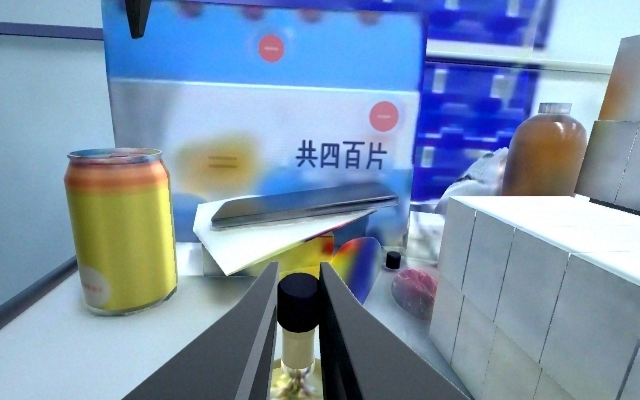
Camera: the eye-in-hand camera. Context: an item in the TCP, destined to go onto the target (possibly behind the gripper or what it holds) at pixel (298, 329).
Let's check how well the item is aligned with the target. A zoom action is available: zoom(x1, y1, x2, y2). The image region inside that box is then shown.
zoom(250, 260, 360, 370)
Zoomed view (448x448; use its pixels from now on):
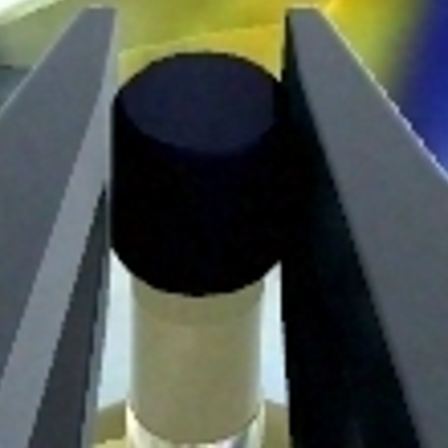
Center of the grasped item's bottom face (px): [200, 235]
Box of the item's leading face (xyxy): [110, 176, 289, 302]
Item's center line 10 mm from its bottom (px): [203, 137]
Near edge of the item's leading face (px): [198, 302]
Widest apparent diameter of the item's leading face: 179 px
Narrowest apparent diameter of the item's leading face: 124 px
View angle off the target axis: 53°
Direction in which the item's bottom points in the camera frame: [-0.05, 0.93, 0.36]
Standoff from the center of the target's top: 5.1 mm
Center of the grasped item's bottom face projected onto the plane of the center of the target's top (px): [198, 287]
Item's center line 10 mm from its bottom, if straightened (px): [202, 130]
